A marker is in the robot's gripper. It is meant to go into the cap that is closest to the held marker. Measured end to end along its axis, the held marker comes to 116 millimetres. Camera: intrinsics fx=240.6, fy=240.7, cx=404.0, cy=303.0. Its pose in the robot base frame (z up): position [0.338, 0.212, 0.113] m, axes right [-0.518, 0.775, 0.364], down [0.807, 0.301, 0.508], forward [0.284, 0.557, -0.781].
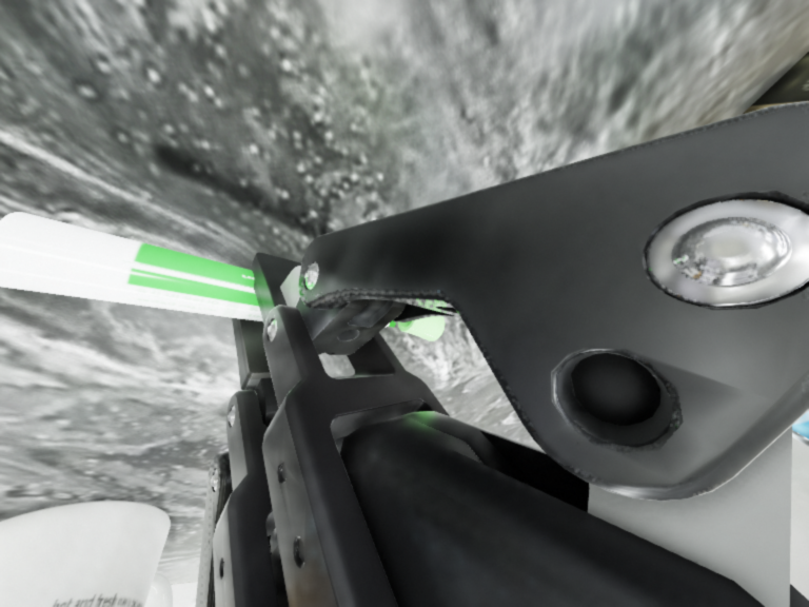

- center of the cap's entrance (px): (406, 316)
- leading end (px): (393, 323)
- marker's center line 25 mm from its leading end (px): (355, 316)
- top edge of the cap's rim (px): (410, 306)
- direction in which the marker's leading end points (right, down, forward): [0.70, 0.20, 0.69]
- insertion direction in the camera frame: [0.78, 0.31, 0.55]
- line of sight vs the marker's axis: 48 deg
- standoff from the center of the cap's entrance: 8.2 mm
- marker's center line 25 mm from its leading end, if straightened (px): (352, 310)
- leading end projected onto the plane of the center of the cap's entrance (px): (405, 327)
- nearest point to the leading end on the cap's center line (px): (395, 312)

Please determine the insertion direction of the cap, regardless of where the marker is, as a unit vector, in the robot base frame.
[0.00, 1.00, 0.01]

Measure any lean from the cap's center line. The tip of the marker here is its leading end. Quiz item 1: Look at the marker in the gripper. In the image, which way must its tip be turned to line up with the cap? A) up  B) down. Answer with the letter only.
B

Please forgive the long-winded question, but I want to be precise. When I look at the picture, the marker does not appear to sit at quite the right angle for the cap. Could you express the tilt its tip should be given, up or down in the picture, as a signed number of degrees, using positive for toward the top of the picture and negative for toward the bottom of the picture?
-5°

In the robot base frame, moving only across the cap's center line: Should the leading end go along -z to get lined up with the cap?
yes

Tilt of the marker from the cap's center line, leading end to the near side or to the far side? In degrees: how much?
10 deg to the far side

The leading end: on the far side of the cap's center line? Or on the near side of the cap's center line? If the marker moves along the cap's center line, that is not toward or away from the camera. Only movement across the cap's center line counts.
near side

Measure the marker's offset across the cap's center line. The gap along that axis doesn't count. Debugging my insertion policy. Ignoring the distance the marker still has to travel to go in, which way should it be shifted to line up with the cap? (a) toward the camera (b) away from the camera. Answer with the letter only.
b

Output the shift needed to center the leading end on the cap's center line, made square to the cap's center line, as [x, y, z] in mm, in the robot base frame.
[-4.3, 0.0, -4.7]

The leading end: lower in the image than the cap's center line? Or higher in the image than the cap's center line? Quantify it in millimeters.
5.9 mm lower
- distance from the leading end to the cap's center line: 6.4 mm
